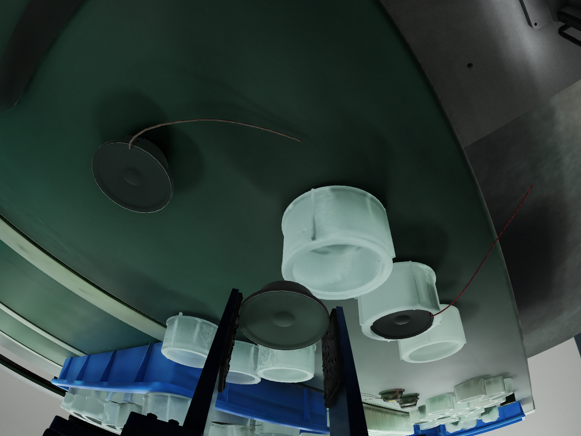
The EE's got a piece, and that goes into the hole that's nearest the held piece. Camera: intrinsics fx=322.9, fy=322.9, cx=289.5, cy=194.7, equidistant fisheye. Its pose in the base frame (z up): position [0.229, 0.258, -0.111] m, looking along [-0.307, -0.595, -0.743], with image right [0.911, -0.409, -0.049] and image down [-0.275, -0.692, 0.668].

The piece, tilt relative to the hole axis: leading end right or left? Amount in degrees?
left, 0.8°

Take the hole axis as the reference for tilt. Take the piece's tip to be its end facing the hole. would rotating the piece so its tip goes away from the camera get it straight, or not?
no

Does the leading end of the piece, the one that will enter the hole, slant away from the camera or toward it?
away

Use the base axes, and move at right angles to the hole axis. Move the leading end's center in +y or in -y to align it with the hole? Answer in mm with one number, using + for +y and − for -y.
7.4

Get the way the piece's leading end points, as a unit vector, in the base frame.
[-0.12, -0.25, -0.96]

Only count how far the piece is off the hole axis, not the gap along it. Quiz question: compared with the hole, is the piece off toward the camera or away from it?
Away from it

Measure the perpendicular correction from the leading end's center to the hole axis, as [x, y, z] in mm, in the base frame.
[35.2, 7.4, 0.0]
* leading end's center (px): (285, 299)
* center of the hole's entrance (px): (337, 273)
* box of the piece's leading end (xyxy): [257, 278, 312, 317]
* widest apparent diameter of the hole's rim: 88 px
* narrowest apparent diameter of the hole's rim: 50 px
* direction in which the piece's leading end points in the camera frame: [0.04, -0.44, 0.90]
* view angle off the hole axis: 55.9°
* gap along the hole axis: 6.0 mm
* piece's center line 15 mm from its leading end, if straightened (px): (283, 321)
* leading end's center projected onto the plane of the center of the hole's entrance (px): (285, 291)
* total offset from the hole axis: 36.0 mm
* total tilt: 16.0°
